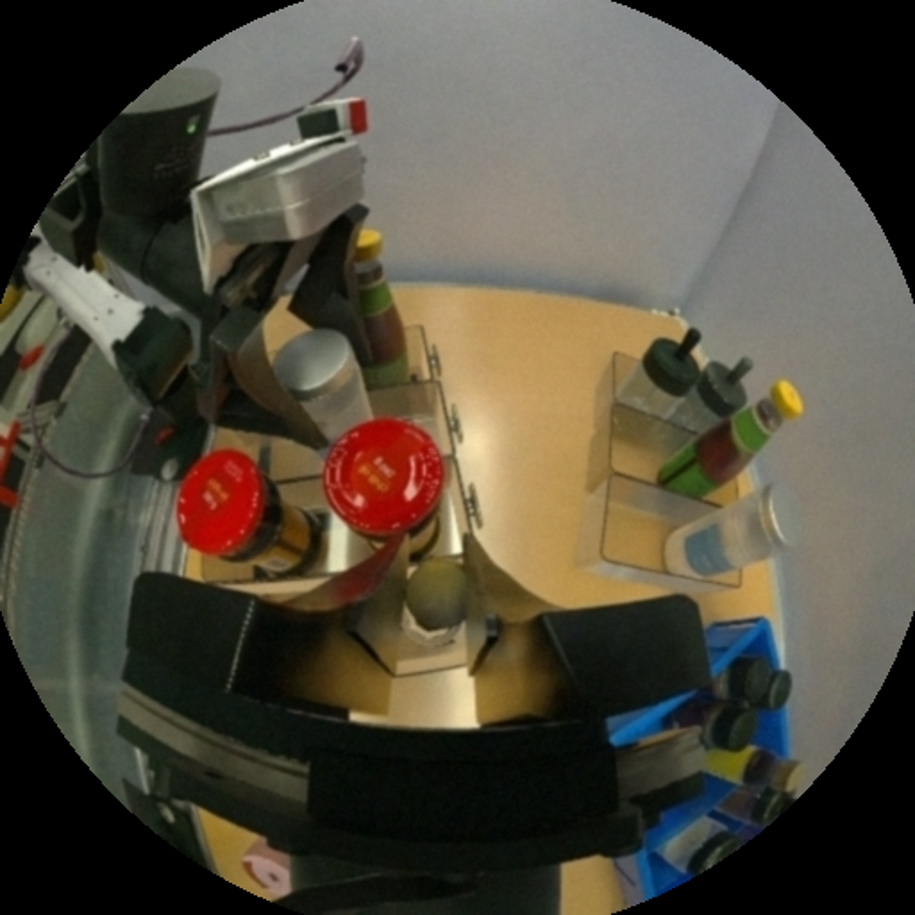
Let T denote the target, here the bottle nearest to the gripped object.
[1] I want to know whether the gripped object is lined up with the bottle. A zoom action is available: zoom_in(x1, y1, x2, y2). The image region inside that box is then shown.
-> zoom_in(360, 500, 540, 680)
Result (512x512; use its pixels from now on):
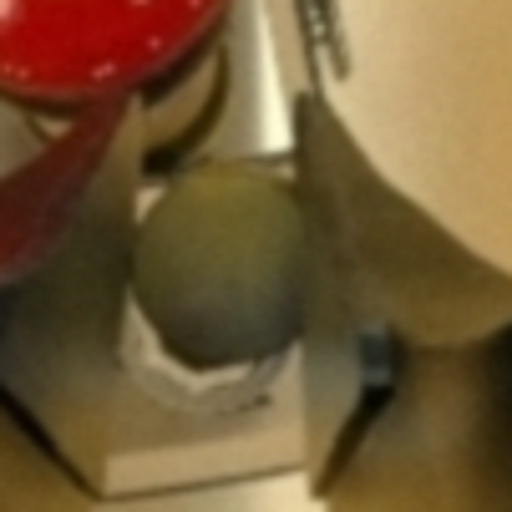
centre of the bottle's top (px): (202, 325)
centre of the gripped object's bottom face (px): (233, 246)
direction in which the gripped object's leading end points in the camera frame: [-0.02, 0.21, 0.98]
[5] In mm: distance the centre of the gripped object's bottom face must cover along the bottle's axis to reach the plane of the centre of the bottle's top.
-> Unclear from nearly end-on: about 2 to 18 mm. A look from the side would help.
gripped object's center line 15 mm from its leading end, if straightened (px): (234, 239)
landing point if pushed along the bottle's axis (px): (232, 250)
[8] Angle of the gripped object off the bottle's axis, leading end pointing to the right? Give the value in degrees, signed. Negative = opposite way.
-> 2
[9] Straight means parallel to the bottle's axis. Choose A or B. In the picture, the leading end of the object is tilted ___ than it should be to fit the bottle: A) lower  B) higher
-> B
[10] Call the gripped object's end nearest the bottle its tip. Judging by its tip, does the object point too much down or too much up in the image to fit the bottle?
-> up
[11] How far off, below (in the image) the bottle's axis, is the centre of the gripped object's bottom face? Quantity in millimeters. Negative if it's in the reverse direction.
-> -12
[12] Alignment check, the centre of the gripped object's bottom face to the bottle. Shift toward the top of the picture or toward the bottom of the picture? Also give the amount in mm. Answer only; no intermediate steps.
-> down, 12 mm
